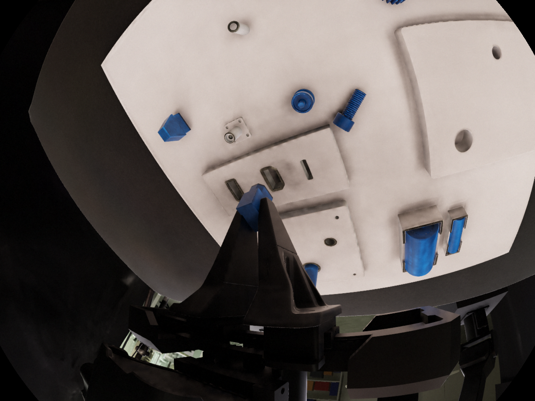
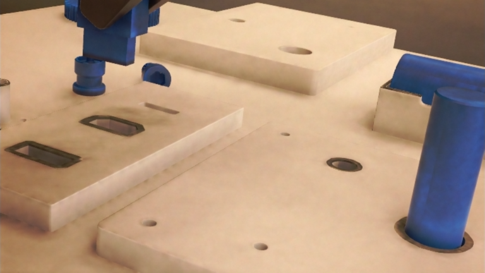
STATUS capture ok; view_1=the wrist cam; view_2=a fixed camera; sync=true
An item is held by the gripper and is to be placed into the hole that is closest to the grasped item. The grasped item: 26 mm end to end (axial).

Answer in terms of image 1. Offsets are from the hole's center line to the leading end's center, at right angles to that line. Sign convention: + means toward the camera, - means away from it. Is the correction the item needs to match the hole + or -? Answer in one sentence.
The correction is -.
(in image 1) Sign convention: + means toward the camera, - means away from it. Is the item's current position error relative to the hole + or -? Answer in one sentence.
The error is +.
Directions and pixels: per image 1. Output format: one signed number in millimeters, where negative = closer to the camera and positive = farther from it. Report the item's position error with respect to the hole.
-2
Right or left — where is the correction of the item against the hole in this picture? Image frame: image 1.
Right
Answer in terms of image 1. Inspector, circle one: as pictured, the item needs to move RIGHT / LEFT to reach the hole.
Right
